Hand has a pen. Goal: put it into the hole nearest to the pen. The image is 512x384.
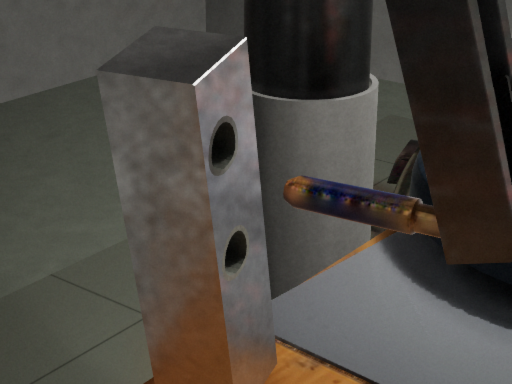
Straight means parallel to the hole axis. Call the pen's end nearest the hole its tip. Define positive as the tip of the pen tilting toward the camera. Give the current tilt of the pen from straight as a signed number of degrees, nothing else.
-3

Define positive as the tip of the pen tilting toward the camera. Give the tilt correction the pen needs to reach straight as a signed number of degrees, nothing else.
3

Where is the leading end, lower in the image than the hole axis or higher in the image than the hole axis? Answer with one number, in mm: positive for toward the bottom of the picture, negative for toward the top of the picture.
11

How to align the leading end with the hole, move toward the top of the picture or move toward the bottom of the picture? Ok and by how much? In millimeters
Up, 11 mm

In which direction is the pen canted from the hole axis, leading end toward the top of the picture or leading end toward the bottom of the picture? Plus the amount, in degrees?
Up, 2 degrees

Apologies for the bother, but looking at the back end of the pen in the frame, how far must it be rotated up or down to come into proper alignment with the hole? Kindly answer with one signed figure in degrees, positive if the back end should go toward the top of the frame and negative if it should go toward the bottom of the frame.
+2°

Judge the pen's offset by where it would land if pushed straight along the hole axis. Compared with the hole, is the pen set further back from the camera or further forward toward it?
Further back

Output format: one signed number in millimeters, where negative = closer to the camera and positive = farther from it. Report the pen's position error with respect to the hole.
6
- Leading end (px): (288,189)
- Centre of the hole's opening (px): (223,147)
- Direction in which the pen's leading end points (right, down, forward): [-0.87, -0.20, 0.45]
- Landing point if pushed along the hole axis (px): (225,178)
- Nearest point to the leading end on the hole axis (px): (287,158)
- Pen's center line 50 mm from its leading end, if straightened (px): (429,216)
